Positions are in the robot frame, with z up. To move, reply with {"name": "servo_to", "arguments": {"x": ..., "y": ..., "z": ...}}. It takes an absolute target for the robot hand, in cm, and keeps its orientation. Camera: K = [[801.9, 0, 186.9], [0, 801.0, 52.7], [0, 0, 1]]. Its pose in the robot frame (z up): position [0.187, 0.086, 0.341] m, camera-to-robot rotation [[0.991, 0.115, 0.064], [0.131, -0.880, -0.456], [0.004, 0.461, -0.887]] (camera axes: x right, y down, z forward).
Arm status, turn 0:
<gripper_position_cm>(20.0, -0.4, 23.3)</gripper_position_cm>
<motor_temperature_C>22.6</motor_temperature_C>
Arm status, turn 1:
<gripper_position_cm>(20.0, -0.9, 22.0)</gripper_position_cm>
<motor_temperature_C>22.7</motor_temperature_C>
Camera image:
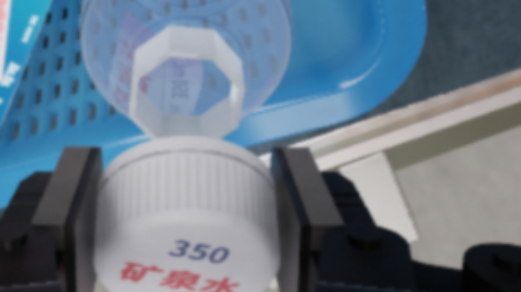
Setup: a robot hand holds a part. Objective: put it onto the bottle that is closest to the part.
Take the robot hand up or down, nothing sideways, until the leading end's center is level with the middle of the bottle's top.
{"name": "servo_to", "arguments": {"x": 20.0, "y": -0.9, "z": 18.4}}
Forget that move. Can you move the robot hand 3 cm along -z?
{"name": "servo_to", "arguments": {"x": 20.0, "y": -0.9, "z": 19.0}}
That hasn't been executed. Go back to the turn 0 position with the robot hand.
{"name": "servo_to", "arguments": {"x": 20.0, "y": -0.4, "z": 23.3}}
